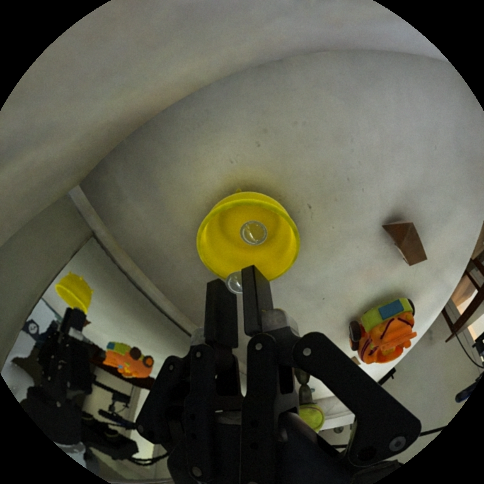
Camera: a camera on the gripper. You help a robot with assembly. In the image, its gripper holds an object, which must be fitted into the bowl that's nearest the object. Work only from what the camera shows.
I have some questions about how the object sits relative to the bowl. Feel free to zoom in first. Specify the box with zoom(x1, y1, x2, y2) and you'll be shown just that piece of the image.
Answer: zoom(140, 140, 340, 340)
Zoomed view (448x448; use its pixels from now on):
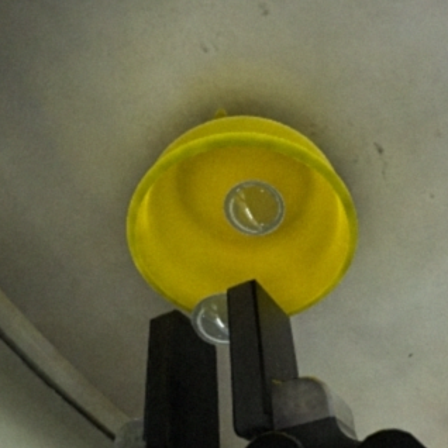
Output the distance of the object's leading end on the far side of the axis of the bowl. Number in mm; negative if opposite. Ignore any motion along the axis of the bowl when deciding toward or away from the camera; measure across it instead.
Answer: 20
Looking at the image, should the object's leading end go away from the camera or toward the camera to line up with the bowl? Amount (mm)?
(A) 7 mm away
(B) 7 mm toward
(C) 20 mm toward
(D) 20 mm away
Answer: C
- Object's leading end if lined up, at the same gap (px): (241, 255)
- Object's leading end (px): (228, 310)
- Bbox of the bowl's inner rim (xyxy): [135, 148, 348, 319]
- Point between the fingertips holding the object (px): (220, 315)
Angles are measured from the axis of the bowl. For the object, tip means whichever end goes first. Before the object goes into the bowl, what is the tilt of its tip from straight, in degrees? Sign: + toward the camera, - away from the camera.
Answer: +7°
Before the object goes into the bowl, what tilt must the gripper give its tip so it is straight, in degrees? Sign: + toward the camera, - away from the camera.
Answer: -7°
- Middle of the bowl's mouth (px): (241, 247)
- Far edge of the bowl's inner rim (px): (236, 320)
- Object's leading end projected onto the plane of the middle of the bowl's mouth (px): (228, 301)
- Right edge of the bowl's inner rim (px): (348, 252)
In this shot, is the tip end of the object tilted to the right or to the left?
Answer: It's tilted to the left.
